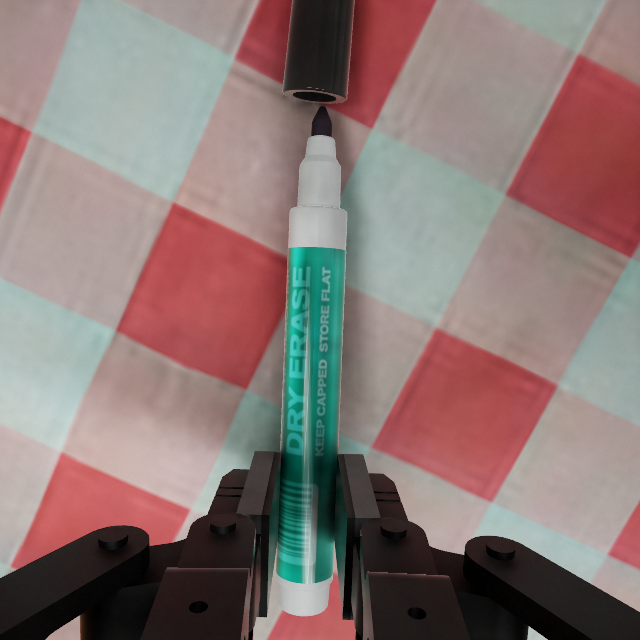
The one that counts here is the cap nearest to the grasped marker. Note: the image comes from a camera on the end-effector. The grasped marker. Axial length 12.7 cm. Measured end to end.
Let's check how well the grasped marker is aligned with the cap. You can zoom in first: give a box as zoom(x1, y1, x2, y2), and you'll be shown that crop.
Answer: zoom(230, 50, 370, 190)
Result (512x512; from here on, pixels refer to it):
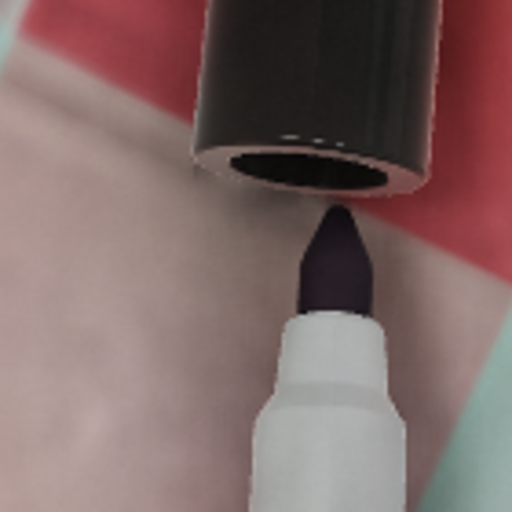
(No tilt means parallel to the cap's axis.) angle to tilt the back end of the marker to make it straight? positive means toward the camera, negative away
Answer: -9°
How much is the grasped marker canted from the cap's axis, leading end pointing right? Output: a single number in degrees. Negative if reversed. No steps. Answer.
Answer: -3
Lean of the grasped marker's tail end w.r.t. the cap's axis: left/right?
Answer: Right
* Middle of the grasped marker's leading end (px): x=338, y=207
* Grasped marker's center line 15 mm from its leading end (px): x=330, y=425
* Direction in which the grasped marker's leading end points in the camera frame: [0.04, -1.00, -0.02]
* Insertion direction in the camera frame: [0.10, -0.98, -0.17]
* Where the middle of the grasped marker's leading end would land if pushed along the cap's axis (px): x=341, y=174
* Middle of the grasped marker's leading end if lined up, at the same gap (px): x=306, y=204
